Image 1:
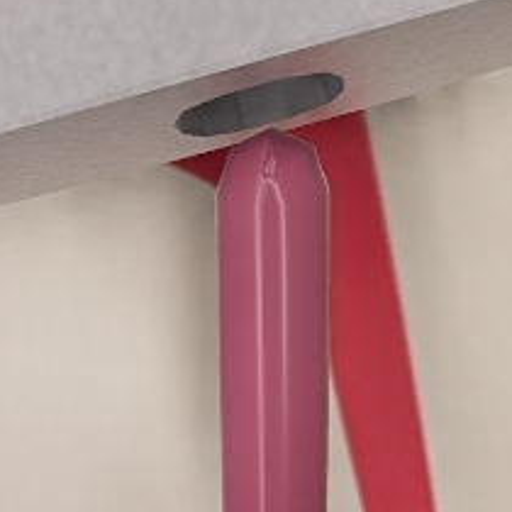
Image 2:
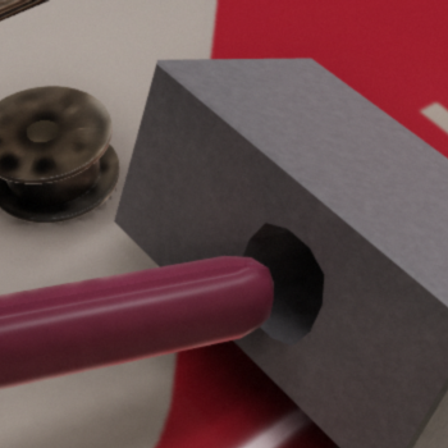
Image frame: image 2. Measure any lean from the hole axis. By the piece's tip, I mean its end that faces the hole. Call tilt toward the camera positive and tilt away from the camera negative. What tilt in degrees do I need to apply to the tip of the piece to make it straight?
-19°

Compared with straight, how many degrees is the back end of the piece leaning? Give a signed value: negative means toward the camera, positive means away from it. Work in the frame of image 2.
+19°

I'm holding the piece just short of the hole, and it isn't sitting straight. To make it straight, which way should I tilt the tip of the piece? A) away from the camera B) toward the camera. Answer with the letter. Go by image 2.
A
